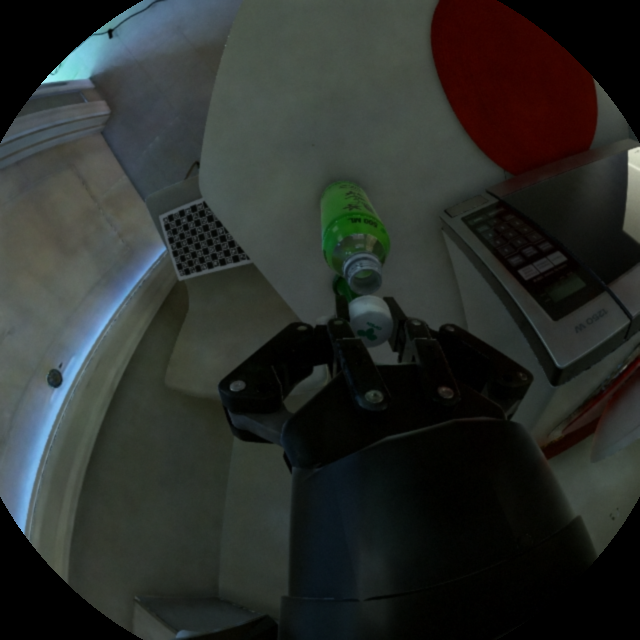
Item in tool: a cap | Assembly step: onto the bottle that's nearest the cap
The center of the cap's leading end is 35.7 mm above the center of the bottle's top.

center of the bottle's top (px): [365, 282]
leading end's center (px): [366, 313]
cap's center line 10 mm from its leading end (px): [368, 323]
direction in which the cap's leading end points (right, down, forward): [0.01, -0.61, 0.79]
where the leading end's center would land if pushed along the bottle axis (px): [359, 281]
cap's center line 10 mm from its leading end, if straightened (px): [368, 324]
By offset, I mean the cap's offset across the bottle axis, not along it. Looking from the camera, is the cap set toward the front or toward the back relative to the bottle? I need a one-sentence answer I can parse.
It is set toward the front.
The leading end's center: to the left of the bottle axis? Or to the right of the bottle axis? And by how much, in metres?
0.004 m left
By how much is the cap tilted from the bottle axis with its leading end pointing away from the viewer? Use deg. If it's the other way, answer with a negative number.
6.4
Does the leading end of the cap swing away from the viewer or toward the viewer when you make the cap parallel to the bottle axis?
toward
